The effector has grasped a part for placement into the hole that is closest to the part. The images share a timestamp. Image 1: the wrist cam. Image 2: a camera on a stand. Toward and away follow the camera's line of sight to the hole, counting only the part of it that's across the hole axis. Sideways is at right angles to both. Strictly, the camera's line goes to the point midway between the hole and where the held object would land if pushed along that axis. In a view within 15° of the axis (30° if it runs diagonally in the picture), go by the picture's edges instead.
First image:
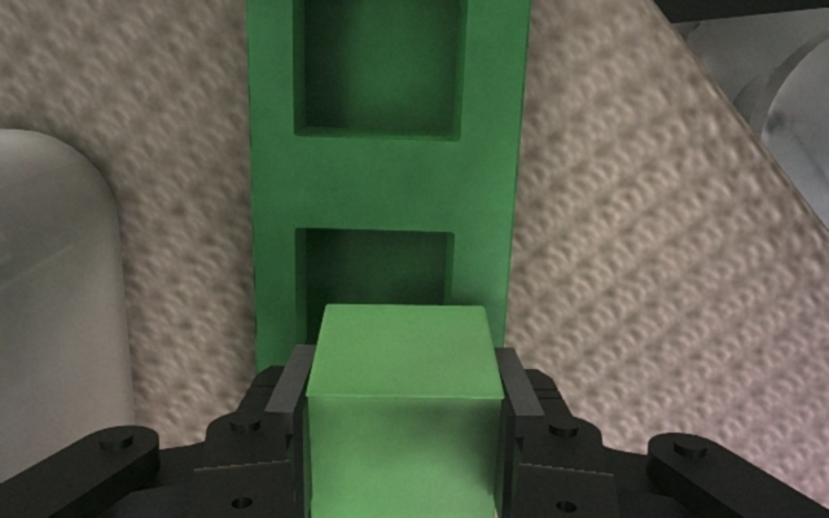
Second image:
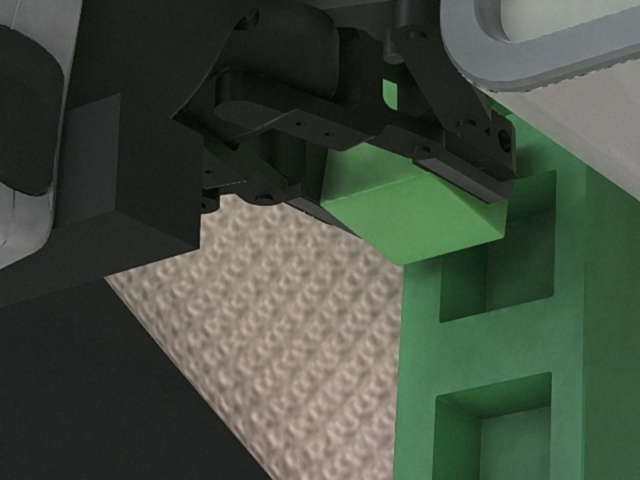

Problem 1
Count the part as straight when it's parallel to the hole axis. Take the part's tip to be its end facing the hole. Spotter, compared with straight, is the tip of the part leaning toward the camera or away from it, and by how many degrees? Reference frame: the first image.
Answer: Toward the camera, 7°

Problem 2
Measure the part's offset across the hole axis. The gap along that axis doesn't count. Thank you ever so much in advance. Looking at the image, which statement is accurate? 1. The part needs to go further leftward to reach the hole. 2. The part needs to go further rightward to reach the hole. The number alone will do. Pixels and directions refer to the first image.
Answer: 1

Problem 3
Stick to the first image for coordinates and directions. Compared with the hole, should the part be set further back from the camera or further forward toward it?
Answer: Further forward
